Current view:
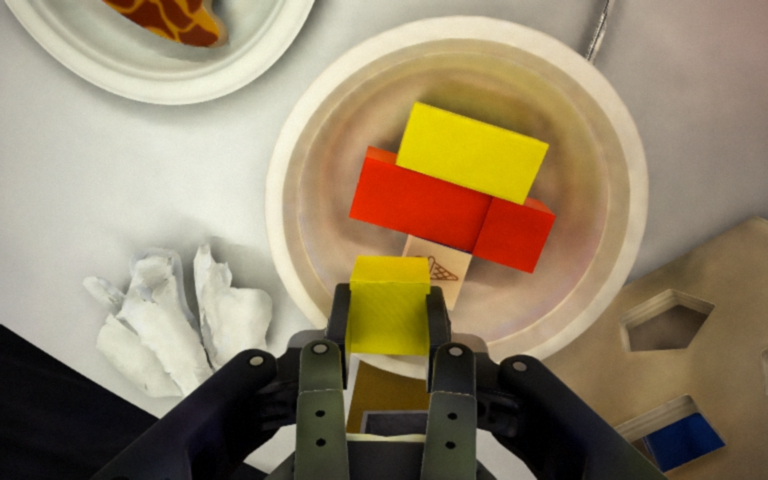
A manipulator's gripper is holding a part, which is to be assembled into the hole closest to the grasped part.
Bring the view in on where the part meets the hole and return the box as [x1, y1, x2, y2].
[260, 190, 550, 480]
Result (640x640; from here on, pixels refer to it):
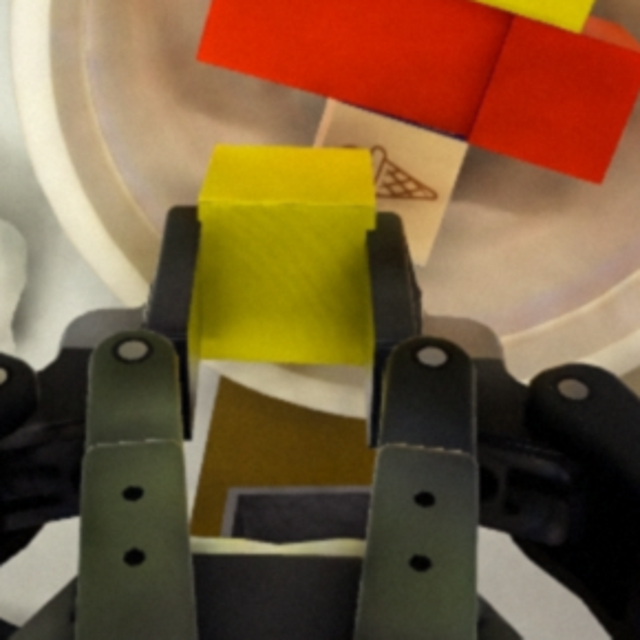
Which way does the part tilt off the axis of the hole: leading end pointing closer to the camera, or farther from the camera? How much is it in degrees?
3° closer
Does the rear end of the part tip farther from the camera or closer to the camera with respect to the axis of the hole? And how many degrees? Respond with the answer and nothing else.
3° farther
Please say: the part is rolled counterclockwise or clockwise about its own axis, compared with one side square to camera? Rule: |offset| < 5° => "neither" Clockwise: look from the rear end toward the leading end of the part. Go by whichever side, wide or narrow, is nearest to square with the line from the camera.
neither
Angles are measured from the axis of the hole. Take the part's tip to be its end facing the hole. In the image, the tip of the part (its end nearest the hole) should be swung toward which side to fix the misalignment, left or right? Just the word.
right
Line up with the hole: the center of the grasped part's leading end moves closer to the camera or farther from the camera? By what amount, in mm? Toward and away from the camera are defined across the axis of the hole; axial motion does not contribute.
4.1 mm farther
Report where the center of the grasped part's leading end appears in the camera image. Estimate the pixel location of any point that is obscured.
(286, 323)
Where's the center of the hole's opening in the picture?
(305, 544)
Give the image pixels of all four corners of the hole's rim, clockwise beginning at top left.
(237, 494), (381, 492), (384, 603), (220, 603)
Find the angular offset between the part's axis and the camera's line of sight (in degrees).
63
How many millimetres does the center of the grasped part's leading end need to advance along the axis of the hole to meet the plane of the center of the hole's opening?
55.1 mm
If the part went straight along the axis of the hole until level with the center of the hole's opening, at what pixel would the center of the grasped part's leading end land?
(305, 559)
